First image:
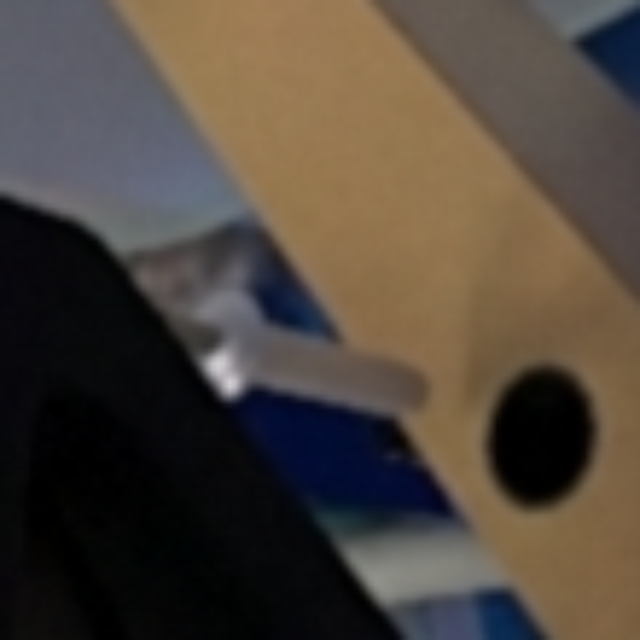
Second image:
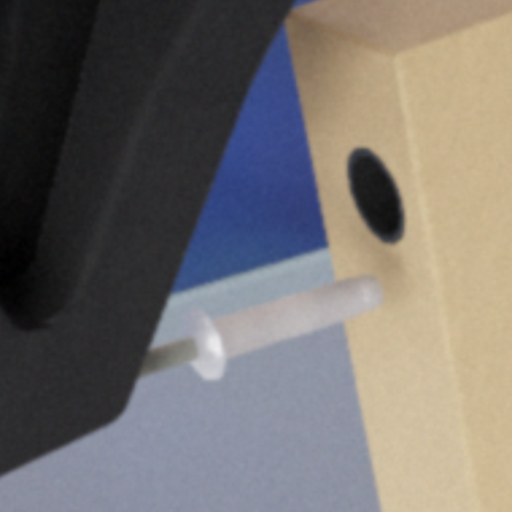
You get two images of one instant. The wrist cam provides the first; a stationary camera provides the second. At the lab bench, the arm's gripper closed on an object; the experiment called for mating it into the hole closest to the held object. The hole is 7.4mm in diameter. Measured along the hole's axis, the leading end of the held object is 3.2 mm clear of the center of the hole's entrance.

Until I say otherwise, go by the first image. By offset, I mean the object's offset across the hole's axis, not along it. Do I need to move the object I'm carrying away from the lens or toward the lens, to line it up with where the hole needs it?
I need to move it toward the lens.
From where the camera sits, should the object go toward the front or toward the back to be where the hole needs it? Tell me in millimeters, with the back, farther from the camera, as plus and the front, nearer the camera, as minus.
-7.4 mm
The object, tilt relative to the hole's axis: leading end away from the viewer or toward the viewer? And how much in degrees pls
away, 4°
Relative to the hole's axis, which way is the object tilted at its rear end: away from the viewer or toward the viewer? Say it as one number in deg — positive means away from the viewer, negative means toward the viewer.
-4
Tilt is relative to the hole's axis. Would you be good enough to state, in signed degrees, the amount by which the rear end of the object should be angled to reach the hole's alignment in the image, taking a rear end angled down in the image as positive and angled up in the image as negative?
-4°
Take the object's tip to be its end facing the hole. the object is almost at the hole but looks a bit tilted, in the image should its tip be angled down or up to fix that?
its tip should be angled down.
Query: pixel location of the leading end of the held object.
[418, 393]
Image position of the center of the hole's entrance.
[539, 436]
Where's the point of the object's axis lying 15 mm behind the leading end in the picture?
[254, 351]
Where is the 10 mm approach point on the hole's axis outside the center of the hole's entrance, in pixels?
[428, 394]
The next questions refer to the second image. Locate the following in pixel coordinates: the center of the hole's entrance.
[375, 196]
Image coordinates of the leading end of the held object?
[379, 288]
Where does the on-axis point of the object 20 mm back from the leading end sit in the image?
[176, 352]
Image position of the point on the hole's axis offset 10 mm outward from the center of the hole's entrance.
[277, 235]
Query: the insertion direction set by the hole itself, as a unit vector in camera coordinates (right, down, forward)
[0.77, -0.41, 0.49]
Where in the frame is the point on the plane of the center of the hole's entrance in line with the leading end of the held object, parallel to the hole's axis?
[410, 275]
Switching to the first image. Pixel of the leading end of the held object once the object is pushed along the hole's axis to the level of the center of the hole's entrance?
[453, 406]
